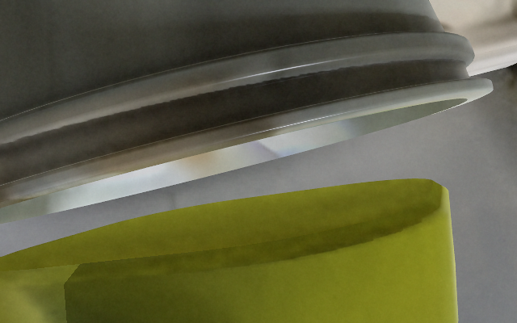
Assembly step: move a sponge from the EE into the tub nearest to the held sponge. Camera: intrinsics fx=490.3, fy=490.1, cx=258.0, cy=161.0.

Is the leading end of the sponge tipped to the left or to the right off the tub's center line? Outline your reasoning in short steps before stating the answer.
Leading end at (224, 214)
20 mm back along its center line: (240, 311)
If it were straight, that would be at (249, 310)
The difference has a component of 9.0 px to the left
At about 4.93 px/mm, that's 9.0 / 4.93 = 1.8 mm
Its tail end leans asin(1.8 / 20) = 5° that way, so its leading end points to the right
So: Right

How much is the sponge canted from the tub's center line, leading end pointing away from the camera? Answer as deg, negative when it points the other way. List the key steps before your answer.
If it were straight, the sponge would be seen about 93° from end-on
It's seen about 96° from end-on
Its tail end leans 96 - 93 = 3° further from the camera, so its leading end points nearer to the camera
So: -3
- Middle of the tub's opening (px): (215, 165)
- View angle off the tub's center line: 87°
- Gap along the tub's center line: 11.3 mm
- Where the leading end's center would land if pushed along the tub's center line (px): (210, 161)
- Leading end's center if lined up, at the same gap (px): (226, 209)
